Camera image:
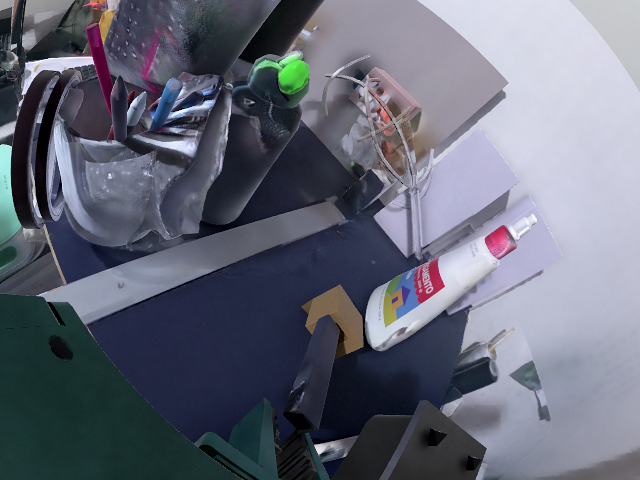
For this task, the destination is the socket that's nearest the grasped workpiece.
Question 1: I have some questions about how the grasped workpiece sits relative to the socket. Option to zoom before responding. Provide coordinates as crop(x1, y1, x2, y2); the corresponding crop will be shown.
crop(270, 270, 400, 400)
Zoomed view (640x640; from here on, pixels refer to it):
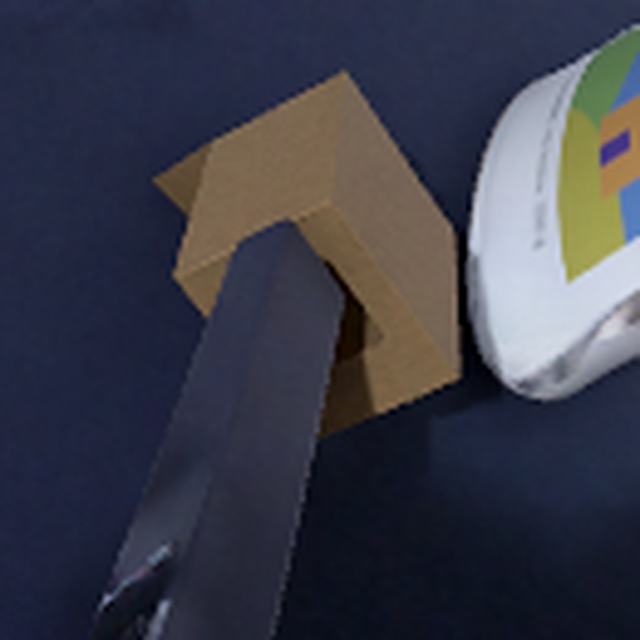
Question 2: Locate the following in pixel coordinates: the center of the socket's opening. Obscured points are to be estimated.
(320,314)
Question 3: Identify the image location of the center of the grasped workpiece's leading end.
(291,269)
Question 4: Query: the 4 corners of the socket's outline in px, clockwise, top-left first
(251,286), (323,252), (388,340), (317,372)
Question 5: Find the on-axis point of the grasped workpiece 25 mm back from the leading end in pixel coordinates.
(264,364)
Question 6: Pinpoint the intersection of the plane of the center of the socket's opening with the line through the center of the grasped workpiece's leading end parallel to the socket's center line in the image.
(292,263)
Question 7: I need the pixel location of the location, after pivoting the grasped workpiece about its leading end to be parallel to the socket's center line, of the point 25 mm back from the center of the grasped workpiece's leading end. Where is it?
(275,374)
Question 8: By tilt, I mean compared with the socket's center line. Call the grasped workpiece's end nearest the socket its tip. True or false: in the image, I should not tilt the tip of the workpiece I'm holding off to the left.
False
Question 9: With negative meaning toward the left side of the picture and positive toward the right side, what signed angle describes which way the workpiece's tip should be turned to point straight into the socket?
-3°
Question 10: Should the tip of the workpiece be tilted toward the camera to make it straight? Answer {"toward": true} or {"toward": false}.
{"toward": true}
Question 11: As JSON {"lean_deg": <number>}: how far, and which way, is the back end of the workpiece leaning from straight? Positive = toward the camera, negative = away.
{"lean_deg": 3}
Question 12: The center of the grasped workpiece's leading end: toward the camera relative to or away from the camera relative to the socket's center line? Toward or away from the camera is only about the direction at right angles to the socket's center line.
toward
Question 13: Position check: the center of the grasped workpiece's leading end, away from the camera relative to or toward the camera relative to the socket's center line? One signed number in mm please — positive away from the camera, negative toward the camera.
-8.6
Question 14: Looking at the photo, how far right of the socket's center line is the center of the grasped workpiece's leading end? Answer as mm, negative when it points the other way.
-5.1
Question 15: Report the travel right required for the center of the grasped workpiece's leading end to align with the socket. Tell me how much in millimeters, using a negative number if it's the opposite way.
5.1
